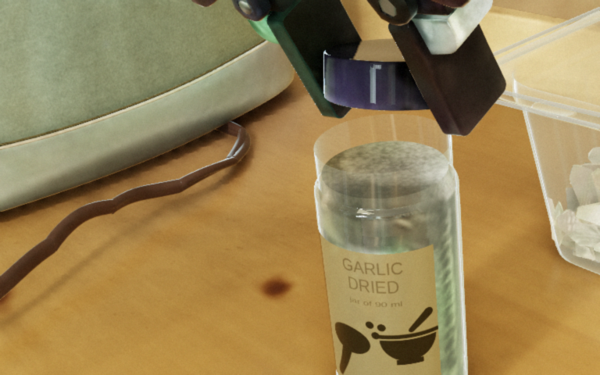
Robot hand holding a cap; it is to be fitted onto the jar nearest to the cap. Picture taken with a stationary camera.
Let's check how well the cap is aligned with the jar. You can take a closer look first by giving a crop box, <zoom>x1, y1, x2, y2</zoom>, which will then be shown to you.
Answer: <zoom>280, 0, 600, 320</zoom>
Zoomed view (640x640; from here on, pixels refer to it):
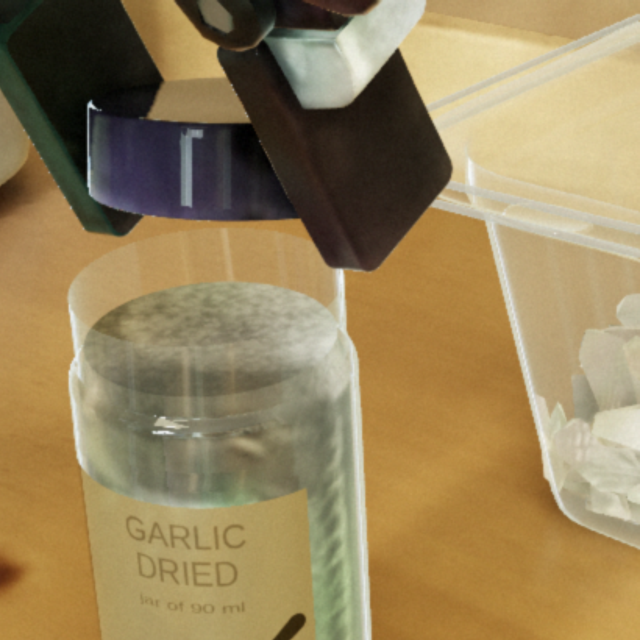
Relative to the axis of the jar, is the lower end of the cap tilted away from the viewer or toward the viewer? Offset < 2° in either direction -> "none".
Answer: Toward
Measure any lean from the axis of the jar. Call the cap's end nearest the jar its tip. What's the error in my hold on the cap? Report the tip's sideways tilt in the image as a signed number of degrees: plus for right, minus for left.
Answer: -4.0°
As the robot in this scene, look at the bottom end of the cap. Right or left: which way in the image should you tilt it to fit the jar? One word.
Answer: right
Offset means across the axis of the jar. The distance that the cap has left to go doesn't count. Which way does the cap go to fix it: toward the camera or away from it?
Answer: Toward the camera, 8 mm.
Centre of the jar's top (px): (209, 335)
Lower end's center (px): (245, 188)
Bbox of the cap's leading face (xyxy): [88, 160, 402, 221]
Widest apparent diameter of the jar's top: 254 px
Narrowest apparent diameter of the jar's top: 113 px
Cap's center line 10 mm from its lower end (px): (244, 118)
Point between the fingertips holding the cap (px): (263, 214)
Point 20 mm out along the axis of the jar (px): (198, 207)
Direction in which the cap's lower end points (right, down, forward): [0.03, 0.96, 0.29]
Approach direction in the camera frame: [0.12, 0.88, 0.46]
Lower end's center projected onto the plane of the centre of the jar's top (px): (253, 309)
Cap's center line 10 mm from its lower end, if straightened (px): (240, 122)
